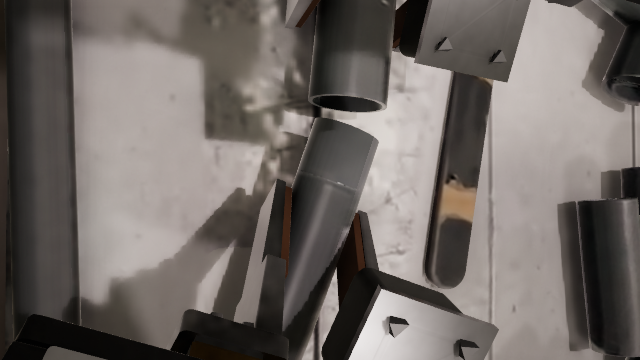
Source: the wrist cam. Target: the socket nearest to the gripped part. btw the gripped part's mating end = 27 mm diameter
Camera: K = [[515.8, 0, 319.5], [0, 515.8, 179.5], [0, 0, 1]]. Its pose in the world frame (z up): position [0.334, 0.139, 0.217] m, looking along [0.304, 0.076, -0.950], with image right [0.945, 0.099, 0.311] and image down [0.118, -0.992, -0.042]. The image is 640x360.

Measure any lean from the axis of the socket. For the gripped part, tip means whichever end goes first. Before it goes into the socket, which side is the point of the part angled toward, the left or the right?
It's angled toward the right.
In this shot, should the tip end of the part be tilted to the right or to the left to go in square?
It should be tilted to the left.
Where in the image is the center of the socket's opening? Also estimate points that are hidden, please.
[347, 103]
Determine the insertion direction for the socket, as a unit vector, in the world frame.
[0.00, 1.00, 0.02]
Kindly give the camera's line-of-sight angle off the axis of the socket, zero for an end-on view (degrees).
77.9 degrees
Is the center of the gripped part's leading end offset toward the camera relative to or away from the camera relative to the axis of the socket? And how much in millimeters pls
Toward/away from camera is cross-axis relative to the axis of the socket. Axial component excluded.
Toward, 10.8 mm
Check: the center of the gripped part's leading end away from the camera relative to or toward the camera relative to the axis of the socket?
Toward
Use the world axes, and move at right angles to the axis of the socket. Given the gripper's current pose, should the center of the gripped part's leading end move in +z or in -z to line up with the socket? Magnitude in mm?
-z, 10.5 mm
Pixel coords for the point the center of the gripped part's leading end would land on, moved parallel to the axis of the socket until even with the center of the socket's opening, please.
[350, 97]
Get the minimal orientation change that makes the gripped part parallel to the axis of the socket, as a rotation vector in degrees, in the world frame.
[-3, 0, 14]
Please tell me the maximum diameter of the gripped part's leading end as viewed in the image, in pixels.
68 px
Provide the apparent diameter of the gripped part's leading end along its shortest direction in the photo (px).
13 px
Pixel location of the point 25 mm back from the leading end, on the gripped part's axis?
[324, 190]
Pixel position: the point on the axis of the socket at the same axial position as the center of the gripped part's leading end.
[344, 134]
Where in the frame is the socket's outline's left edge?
[312, 99]
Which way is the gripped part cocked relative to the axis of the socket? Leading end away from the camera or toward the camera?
Away
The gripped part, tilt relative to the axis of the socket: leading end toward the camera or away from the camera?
Away
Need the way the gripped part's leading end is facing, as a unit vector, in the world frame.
[0.25, 0.97, 0.06]
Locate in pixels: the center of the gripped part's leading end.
[346, 131]
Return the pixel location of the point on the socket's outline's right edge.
[382, 106]
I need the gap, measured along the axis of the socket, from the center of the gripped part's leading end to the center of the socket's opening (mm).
13.5 mm
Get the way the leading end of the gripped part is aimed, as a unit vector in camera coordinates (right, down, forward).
[0.35, -0.93, 0.09]
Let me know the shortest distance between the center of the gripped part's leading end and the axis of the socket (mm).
10.9 mm
